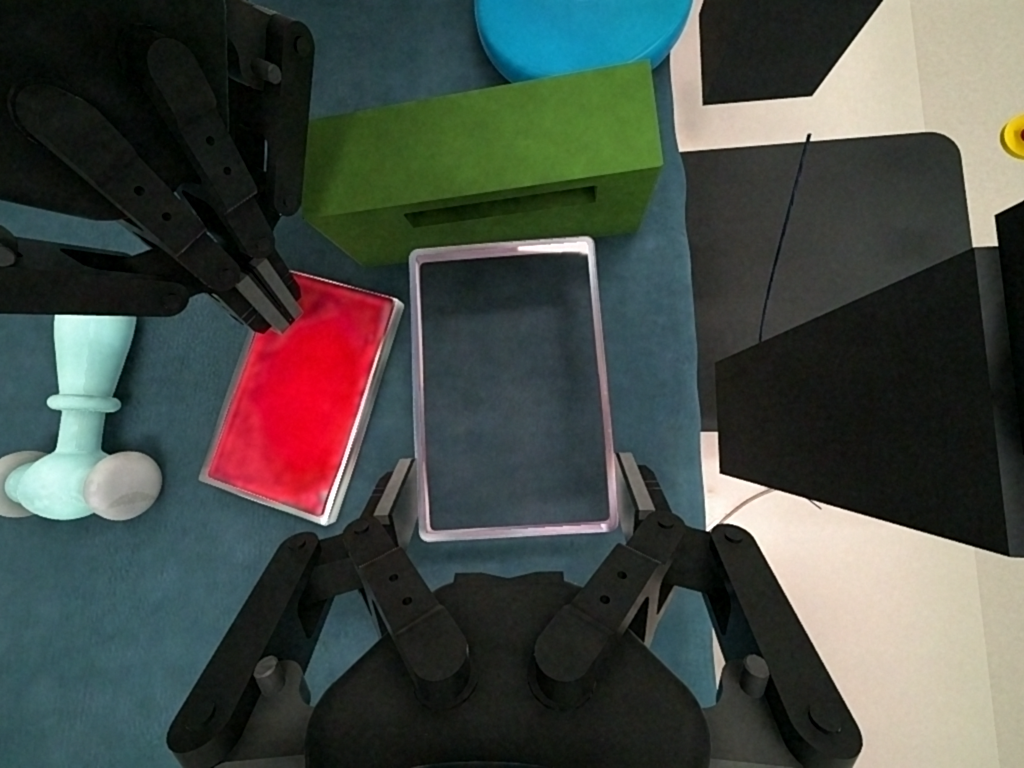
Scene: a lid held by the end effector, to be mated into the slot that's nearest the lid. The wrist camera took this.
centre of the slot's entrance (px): (499, 207)
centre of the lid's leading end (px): (501, 247)
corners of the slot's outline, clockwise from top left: (402, 213), (598, 184), (595, 202), (413, 228)
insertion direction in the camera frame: [-0.08, -0.99, 0.12]
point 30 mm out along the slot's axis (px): (505, 274)
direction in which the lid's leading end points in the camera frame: [-0.06, -0.99, 0.11]
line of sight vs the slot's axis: 60 degrees
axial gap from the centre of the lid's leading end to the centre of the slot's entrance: 13.2 mm
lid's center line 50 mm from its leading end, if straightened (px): (509, 355)
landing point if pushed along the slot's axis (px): (498, 219)
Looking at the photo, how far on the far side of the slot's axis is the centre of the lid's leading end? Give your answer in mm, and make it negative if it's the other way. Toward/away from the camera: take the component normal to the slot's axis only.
9.9
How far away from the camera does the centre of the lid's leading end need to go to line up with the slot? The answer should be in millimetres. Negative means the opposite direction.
-9.9
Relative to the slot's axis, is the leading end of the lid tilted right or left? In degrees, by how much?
right, 1 degree
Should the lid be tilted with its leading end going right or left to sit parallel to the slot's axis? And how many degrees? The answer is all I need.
left, 1 degree
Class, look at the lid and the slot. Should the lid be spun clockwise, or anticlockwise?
anticlockwise
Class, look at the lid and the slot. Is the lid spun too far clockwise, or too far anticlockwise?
clockwise
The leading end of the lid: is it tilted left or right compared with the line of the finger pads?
left
